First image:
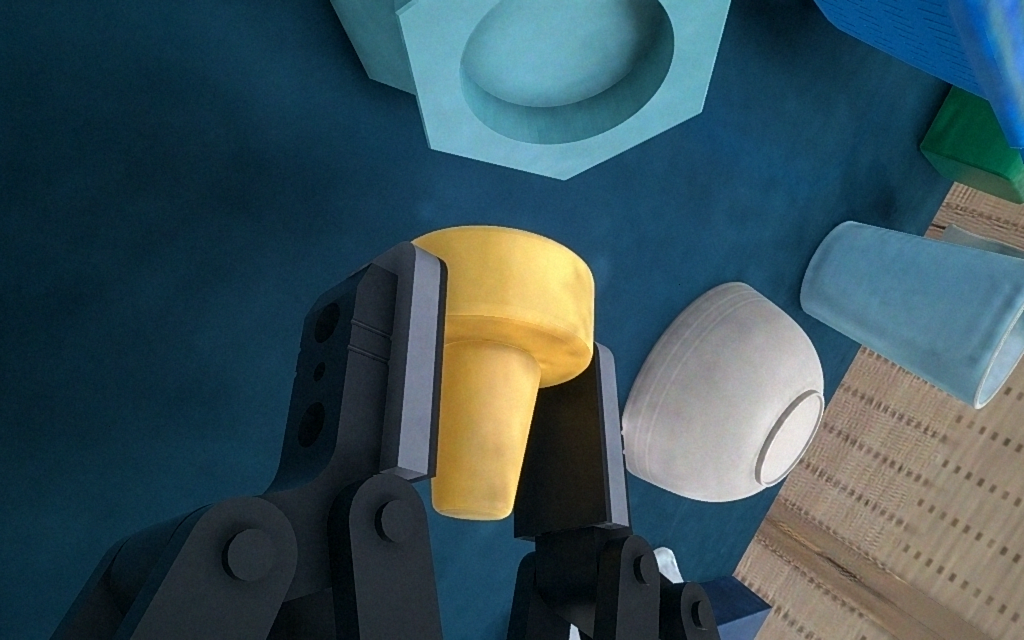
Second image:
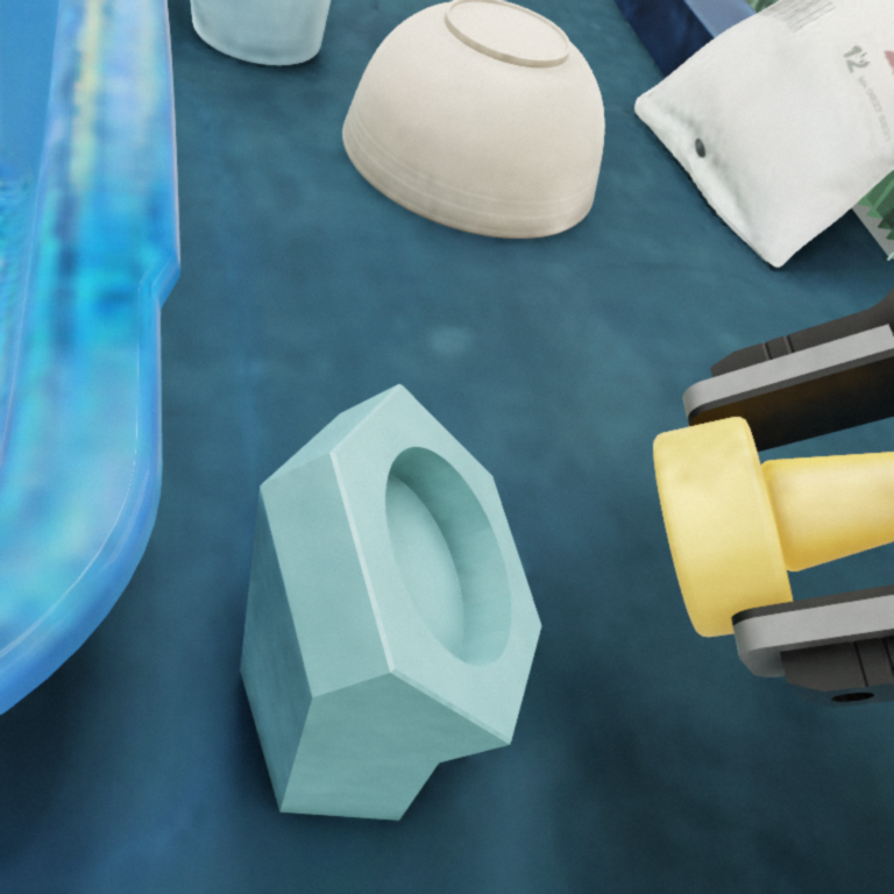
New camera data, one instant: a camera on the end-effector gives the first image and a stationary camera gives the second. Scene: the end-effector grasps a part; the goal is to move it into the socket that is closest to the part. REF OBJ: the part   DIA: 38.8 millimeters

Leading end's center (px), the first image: (493, 276)
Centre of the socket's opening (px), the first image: (566, 70)
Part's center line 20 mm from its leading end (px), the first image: (484, 373)
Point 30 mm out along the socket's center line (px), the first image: (593, 193)
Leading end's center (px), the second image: (675, 534)
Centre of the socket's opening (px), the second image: (453, 552)
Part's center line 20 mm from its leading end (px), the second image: (786, 514)
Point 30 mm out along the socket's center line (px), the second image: (602, 495)
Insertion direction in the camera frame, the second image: [-0.83, 0.38, 0.41]
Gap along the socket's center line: 34 mm
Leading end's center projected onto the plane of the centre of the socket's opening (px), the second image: (519, 588)
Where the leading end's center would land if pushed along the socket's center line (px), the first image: (476, 141)
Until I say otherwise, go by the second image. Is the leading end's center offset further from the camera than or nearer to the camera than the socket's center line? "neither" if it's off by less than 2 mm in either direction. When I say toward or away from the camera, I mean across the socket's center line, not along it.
Further
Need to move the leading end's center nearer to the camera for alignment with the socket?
Yes
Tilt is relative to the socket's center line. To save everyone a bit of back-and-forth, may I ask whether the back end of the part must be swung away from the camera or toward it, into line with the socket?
Toward
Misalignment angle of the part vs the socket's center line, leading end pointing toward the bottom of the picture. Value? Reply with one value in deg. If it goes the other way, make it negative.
-9
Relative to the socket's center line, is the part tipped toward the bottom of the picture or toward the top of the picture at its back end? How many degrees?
9° down
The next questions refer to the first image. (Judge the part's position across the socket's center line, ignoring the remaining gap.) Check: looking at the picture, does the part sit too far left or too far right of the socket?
Too far left
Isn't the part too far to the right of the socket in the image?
No
